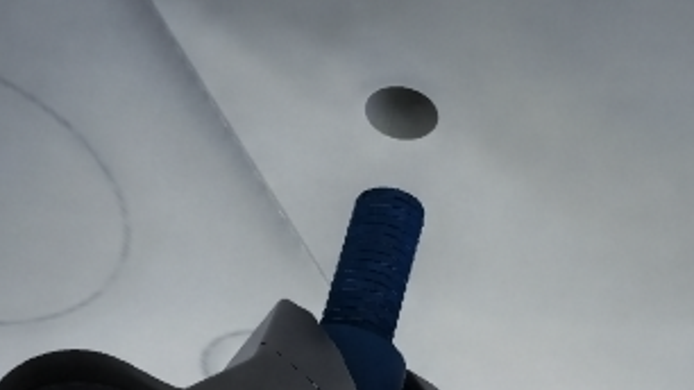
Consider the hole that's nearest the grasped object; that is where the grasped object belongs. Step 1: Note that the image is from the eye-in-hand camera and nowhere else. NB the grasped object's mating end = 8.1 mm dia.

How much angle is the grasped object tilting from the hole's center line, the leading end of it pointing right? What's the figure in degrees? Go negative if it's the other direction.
3

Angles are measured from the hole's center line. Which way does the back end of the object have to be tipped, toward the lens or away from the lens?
Toward the lens

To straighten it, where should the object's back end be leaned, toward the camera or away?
It should be leaned toward the camera.

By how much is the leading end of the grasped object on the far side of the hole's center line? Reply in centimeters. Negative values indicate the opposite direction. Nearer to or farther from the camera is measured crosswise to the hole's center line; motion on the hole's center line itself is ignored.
-0.46

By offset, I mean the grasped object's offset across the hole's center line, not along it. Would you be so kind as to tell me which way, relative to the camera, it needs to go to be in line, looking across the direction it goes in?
Away from the camera

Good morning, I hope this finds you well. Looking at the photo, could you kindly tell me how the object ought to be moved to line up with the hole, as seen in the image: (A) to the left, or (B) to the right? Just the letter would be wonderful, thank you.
A

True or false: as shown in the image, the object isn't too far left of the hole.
True
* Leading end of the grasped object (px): (390, 208)
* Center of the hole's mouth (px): (401, 114)
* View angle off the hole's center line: 46°
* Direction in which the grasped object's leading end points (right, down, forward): [0.20, -0.81, 0.55]

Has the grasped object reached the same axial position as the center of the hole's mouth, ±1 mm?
No
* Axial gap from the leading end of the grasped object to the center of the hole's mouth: 1.95 cm
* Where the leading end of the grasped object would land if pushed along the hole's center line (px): (414, 89)
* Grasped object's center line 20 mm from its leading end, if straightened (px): (362, 346)
